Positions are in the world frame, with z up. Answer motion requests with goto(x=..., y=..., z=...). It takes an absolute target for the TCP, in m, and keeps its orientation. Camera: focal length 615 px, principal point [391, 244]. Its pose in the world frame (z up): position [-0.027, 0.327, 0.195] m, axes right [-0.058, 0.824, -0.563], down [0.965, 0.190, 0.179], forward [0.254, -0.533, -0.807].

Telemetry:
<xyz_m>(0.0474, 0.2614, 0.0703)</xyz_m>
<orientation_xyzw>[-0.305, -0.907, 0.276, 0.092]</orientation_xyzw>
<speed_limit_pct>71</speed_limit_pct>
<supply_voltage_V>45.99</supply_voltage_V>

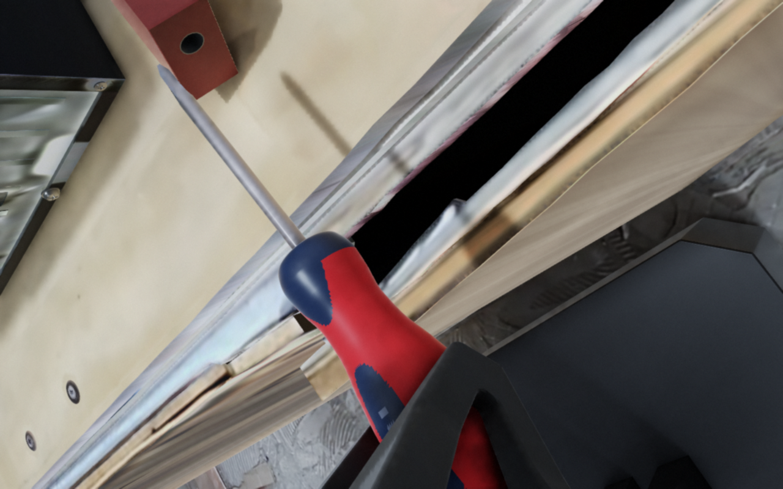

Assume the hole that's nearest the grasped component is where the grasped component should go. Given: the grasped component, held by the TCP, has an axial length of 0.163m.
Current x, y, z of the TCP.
(0.0474, 0.2614, 0.0703)

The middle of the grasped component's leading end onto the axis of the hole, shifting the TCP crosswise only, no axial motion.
goto(x=0.0459, y=0.2626, z=0.0531)
